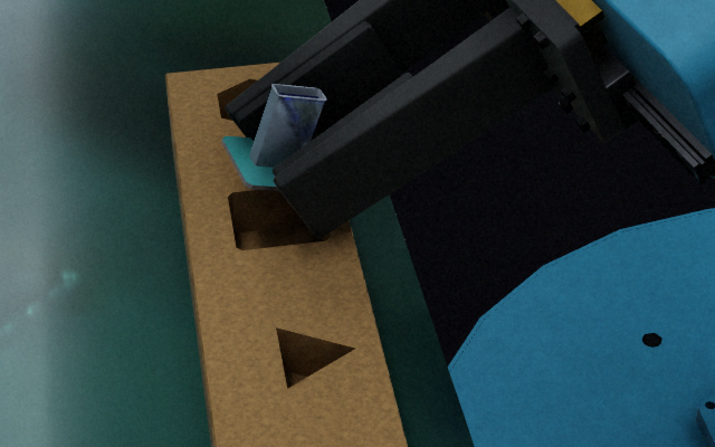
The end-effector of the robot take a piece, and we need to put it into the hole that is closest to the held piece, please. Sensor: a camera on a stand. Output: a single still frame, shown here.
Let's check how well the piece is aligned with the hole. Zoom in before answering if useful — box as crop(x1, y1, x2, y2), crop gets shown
crop(180, 30, 410, 260)
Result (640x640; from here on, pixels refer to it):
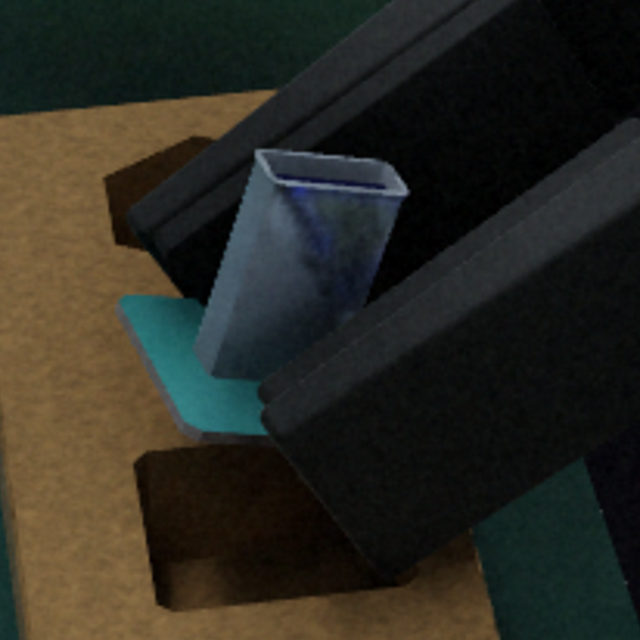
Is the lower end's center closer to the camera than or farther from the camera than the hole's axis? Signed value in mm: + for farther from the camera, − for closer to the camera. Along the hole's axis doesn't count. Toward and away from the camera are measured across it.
3
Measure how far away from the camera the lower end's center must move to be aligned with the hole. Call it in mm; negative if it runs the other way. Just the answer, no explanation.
-3
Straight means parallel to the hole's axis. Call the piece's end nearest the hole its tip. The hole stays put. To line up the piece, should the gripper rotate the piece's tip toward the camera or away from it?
Rotate the tip 7.0° away from the camera.
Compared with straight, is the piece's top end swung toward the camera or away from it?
The top end is swung away from the camera.
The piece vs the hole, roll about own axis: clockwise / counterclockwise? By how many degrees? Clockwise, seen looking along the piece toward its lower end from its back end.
Counterclockwise, 11.4 deg
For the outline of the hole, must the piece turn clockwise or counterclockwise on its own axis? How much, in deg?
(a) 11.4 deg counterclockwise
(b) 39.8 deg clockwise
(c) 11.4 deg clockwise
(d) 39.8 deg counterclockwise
c
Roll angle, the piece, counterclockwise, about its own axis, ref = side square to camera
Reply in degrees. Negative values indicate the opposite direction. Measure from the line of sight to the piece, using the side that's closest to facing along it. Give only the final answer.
29.2
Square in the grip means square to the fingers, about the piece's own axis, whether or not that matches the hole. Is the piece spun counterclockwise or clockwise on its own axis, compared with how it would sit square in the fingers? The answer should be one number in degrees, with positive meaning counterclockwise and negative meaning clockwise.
-5.0
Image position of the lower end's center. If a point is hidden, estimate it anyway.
(257, 390)
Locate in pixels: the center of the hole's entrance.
(273, 517)
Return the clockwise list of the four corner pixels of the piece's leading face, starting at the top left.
(106, 315), (328, 332), (409, 467), (181, 453)
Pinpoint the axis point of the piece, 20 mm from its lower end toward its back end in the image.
(322, 202)
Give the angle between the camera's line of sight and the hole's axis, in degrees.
50.2 deg
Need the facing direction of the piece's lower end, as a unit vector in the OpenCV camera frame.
[-0.31, 0.81, 0.50]
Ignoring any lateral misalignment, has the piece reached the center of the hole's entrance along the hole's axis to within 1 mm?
No
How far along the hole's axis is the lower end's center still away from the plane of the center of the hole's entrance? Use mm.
12 mm
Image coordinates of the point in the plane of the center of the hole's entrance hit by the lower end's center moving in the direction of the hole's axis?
(262, 496)
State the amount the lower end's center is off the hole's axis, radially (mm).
3 mm
